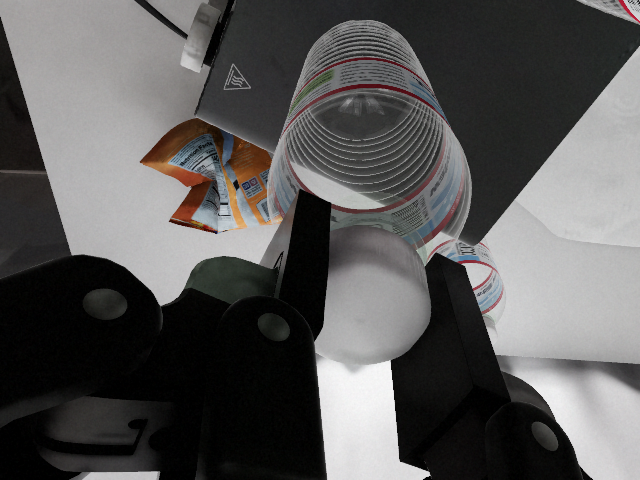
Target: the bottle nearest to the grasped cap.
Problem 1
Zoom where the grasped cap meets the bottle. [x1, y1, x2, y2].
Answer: [240, 100, 530, 390]
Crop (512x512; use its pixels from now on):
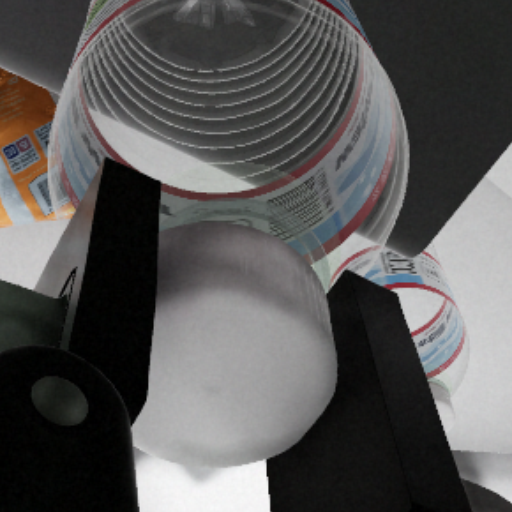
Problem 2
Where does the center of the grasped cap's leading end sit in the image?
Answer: (210, 321)
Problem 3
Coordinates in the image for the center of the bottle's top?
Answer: (230, 288)
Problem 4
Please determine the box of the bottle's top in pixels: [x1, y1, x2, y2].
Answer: [132, 202, 331, 365]
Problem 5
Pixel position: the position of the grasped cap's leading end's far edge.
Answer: (213, 408)
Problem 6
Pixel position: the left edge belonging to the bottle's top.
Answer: (131, 290)
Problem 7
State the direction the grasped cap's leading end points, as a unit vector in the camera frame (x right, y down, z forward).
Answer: [0.05, -0.54, 0.84]
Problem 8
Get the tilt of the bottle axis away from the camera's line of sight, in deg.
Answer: 35°
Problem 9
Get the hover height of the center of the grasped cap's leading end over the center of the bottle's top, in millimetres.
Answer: 19.9 mm
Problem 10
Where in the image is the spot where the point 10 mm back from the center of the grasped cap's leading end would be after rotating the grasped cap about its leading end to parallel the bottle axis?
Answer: (211, 378)
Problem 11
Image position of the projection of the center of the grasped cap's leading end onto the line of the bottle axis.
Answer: (234, 382)
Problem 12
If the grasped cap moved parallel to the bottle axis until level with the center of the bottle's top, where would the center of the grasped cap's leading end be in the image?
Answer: (210, 232)
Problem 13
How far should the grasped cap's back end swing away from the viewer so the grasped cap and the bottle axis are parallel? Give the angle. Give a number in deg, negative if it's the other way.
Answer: 0
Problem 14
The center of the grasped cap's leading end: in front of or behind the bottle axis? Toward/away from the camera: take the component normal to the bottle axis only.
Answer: in front
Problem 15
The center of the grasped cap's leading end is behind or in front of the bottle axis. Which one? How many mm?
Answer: in front, 9.4 mm
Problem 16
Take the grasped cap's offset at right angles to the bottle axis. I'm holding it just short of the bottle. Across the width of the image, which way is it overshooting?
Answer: To the left.
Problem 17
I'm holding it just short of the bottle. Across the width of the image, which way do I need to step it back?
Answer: To the right.
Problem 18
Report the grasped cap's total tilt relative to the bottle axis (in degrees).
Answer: 0°
